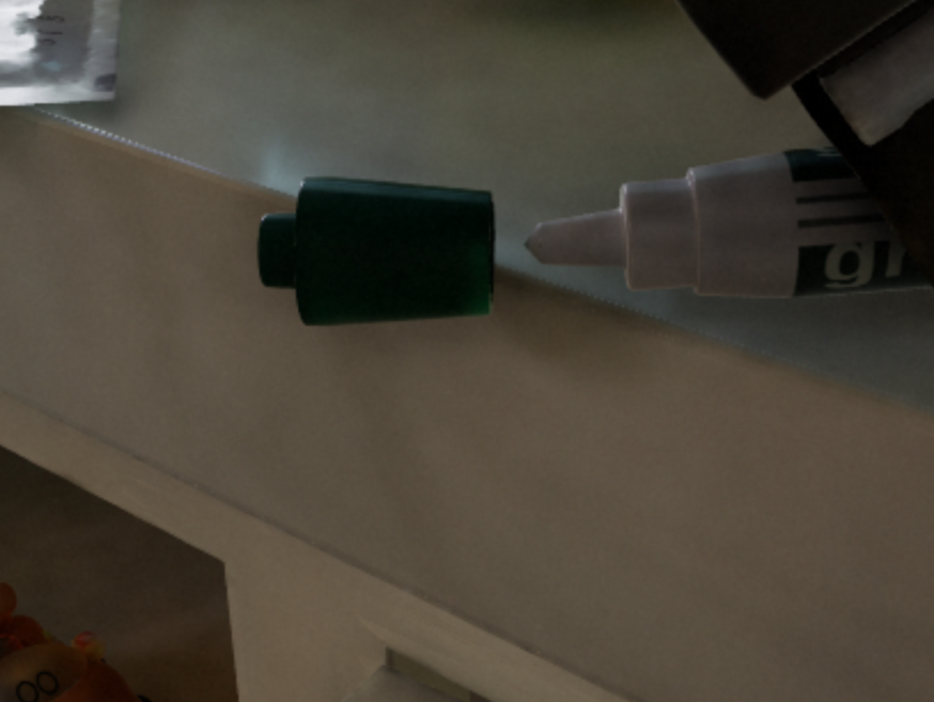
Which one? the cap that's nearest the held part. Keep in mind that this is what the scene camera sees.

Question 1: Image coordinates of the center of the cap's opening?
(492, 253)
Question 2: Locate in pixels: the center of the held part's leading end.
(523, 245)
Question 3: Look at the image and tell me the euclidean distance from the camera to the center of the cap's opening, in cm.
19.3 cm
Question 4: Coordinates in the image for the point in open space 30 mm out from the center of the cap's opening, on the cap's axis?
(740, 256)
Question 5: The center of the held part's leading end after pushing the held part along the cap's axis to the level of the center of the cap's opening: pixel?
(490, 244)
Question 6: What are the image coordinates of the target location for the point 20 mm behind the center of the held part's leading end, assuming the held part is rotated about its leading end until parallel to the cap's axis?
(692, 247)
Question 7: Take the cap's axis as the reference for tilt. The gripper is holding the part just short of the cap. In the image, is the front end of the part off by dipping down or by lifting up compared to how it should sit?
down
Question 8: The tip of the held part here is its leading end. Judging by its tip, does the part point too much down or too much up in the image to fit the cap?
down
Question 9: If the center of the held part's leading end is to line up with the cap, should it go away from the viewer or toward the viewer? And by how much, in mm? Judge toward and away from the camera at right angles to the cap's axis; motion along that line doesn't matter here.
Can't tell exactly from this view: somewhere between 18.0 mm toward and 7.0 mm away. A closer look or another angle would help.
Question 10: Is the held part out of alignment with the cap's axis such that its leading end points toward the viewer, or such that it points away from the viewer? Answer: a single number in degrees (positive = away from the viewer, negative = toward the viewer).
-2
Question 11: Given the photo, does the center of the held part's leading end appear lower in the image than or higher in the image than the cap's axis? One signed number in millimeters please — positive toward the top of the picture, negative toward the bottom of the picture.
1.1
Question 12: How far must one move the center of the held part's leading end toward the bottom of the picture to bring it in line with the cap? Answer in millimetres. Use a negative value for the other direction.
1.1
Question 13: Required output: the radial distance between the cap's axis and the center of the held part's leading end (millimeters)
3.6 mm
